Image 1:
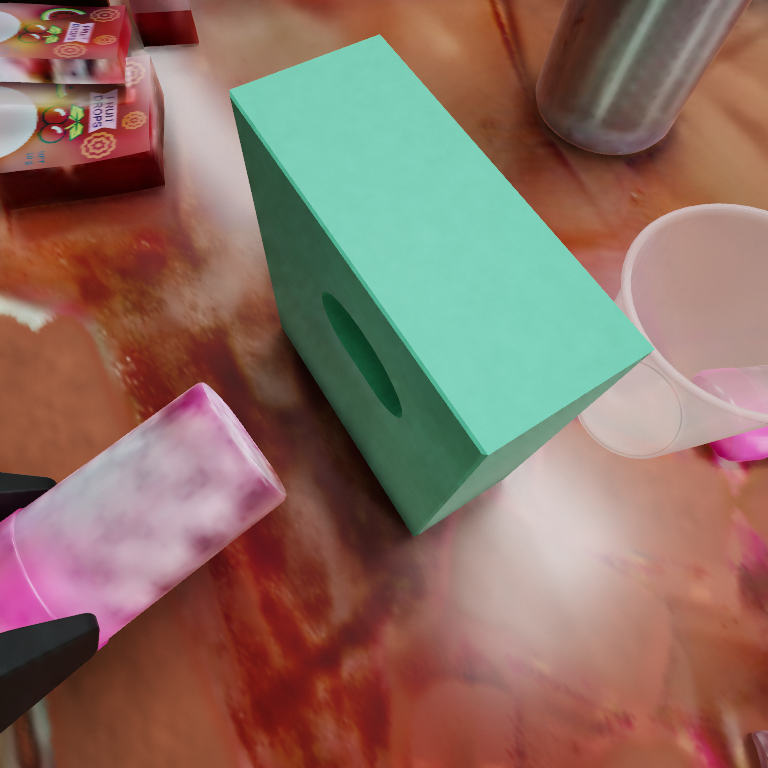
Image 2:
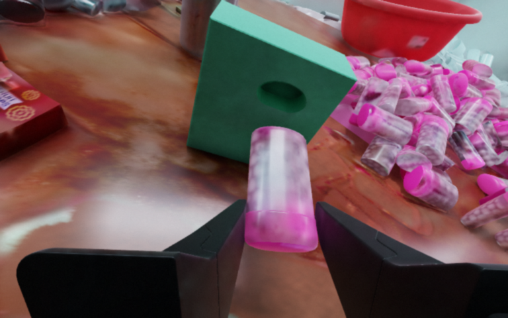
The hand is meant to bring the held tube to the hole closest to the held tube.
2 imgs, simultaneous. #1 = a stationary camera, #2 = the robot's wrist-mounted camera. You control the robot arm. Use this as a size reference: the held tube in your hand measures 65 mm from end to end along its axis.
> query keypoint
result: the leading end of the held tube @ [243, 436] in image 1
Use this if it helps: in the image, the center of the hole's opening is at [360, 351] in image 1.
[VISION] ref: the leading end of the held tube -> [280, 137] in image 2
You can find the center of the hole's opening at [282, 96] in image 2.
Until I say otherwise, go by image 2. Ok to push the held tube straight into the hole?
No. Tilt the held tube's back end 12° toward the camera, pivoting on its leading end. Shift the held tube 2.1 mm right and 7.7 mm toward the camera. Then guide it straight in.
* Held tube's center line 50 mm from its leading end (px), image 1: [60, 574]
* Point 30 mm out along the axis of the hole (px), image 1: [244, 413]
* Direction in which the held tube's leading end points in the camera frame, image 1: [0.79, -0.61, 0.11]
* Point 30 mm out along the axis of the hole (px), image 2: [283, 124]
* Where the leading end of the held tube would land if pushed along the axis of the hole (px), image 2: [279, 106]
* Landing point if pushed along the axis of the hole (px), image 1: [362, 370]
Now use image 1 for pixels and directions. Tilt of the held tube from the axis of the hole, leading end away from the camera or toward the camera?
Toward
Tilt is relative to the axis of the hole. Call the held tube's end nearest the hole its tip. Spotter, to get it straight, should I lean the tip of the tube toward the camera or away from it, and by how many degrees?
Away from the camera, 8°
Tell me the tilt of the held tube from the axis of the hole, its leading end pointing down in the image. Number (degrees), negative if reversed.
-9
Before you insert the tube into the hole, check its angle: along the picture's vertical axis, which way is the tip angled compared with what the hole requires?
Up
